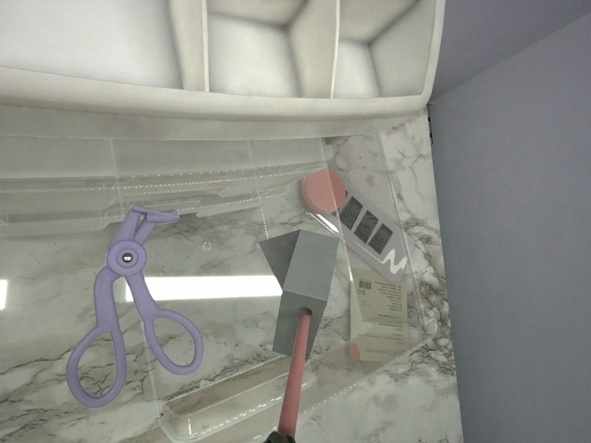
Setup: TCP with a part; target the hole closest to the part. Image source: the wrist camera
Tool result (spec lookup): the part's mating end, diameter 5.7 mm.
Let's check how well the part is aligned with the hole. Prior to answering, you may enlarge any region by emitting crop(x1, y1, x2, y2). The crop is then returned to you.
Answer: crop(230, 270, 330, 370)
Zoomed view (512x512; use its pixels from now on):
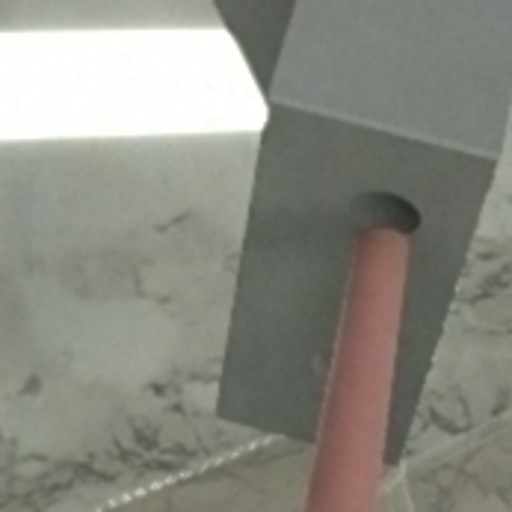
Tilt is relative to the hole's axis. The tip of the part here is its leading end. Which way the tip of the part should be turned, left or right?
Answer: It should be turned to the right.
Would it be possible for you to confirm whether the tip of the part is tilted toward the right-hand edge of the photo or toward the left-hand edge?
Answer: It is tilted toward the left-hand edge.
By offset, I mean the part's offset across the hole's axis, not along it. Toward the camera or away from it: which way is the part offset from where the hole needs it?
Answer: Away
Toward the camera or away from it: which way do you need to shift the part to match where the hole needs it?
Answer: Toward
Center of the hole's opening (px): (385, 213)
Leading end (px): (383, 235)
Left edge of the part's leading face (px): (358, 230)
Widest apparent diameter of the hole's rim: 74 px
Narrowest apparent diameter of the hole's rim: 41 px
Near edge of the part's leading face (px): (387, 221)
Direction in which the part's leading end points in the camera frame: [0.16, -0.66, 0.73]
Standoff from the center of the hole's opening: 1.3 mm
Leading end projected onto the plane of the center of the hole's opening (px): (386, 223)
